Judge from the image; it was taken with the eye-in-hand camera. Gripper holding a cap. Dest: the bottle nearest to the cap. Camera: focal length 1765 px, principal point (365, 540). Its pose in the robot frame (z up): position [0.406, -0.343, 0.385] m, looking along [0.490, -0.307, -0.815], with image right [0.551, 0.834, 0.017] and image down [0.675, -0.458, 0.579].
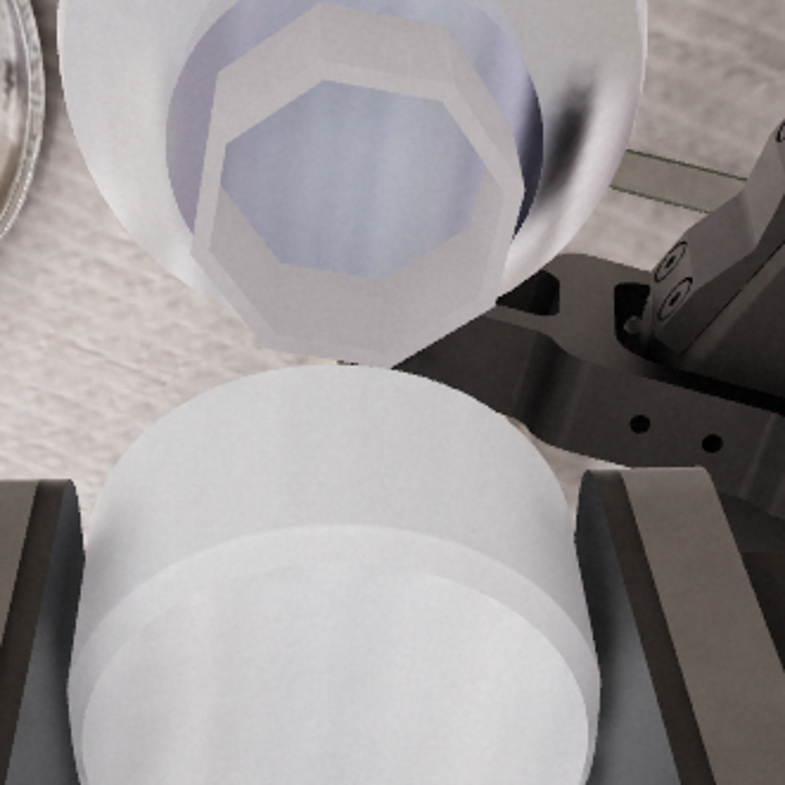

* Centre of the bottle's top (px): (356, 224)
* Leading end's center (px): (331, 565)
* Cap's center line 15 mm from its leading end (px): (335, 733)
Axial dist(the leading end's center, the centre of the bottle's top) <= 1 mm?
No
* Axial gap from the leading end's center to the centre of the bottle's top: 3.2 cm
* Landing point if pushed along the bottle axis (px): (330, 325)
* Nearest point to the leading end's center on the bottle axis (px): (363, 450)
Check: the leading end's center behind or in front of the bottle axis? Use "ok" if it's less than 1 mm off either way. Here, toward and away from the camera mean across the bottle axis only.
Behind
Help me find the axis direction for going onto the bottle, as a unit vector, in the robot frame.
[0.00, 0.00, -1.00]
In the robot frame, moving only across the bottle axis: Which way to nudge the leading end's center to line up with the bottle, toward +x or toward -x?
-x
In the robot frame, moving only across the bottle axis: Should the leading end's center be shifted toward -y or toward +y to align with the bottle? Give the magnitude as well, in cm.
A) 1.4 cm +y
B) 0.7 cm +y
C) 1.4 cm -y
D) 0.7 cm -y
B
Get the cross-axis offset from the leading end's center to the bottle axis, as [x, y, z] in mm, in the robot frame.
[-6.2, 6.6, 0.0]
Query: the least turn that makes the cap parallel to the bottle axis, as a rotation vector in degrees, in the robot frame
[-2, -4, 0]
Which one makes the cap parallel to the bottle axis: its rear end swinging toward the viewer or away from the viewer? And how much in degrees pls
Toward, 4°
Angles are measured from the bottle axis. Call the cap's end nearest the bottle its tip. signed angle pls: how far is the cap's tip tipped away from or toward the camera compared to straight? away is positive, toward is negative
-4°
